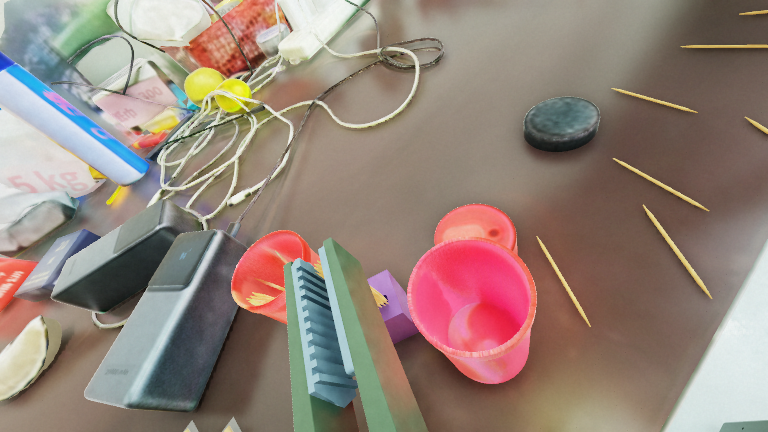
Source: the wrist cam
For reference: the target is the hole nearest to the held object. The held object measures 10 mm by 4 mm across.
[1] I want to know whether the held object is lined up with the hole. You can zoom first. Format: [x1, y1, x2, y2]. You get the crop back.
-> [330, 260, 430, 360]
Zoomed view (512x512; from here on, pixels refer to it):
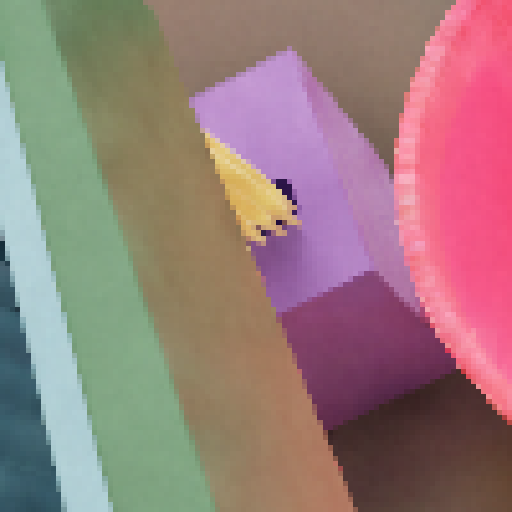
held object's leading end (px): (265, 235)
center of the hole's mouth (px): (249, 218)
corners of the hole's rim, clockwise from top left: (197, 219), (287, 174), (302, 217), (210, 262)
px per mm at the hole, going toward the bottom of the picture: 8.8
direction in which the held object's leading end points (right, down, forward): [0.41, 0.52, 0.75]
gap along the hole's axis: 3 mm
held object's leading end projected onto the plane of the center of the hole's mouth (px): (276, 245)
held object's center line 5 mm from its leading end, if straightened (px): (248, 219)
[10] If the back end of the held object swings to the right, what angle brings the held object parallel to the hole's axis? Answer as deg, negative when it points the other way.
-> 3.4
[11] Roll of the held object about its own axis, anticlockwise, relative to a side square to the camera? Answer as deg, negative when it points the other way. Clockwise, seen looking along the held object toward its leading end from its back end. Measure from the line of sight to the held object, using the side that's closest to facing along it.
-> -32.4
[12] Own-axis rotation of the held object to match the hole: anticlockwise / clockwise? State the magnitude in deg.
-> clockwise, 1.4 deg
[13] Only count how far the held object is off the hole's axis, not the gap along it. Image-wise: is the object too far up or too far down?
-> Too far down
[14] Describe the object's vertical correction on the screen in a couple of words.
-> Move it up
